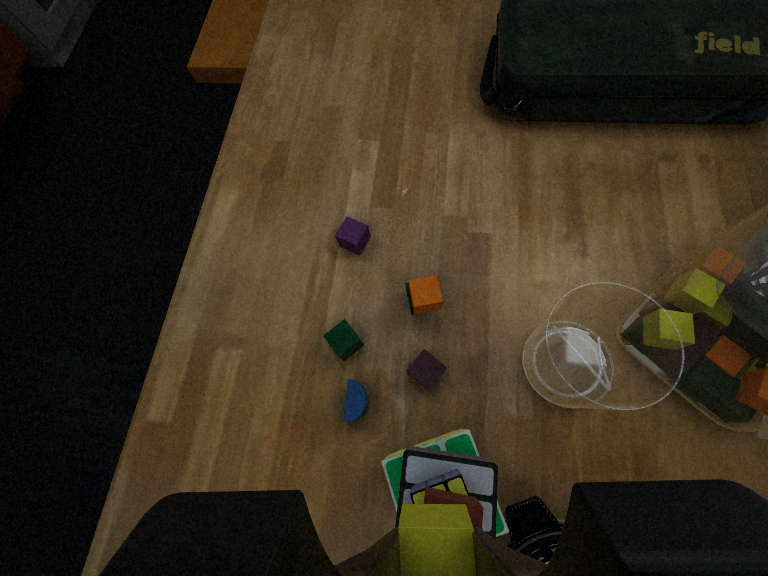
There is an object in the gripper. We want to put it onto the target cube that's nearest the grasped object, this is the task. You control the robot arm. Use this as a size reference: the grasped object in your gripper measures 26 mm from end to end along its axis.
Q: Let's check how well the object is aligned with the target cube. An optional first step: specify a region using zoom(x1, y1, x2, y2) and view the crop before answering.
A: zoom(340, 396, 520, 576)
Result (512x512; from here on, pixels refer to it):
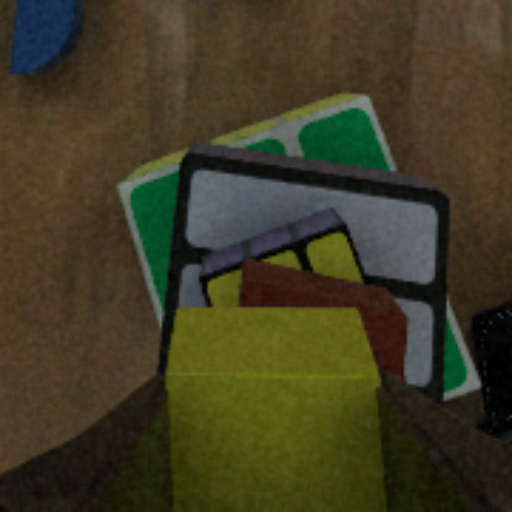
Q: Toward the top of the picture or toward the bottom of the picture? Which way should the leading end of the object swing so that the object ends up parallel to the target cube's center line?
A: down
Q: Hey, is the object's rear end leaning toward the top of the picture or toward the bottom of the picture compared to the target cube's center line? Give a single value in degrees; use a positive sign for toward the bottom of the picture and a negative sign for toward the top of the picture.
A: +7
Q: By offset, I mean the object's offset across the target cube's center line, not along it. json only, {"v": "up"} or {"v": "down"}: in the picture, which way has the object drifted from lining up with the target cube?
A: {"v": "up"}
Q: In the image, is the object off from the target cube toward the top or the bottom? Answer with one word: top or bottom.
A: top
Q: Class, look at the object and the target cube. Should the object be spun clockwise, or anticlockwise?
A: clockwise
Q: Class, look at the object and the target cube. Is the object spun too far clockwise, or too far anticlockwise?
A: anticlockwise
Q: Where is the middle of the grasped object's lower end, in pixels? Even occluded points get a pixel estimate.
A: (271,407)
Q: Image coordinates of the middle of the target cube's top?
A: (316,390)
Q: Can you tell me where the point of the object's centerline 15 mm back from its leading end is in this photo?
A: (275,457)
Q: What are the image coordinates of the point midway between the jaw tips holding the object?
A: (263,403)
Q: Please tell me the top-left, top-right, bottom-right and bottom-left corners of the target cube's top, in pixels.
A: (244,279), (410,315), (393,510), (219,468)
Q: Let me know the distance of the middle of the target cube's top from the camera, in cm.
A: 20.0 cm
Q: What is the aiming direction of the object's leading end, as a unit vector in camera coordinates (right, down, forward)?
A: [0.10, 0.22, 0.97]
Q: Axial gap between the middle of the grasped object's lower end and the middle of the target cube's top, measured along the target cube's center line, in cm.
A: Can't tell exactly when looking along the axis: about 0.80 to 2.90 cm. A look from the side would help.
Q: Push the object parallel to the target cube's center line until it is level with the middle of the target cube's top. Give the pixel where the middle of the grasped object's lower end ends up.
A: (267,375)
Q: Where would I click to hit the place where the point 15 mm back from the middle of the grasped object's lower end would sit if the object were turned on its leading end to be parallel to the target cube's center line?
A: (274,440)
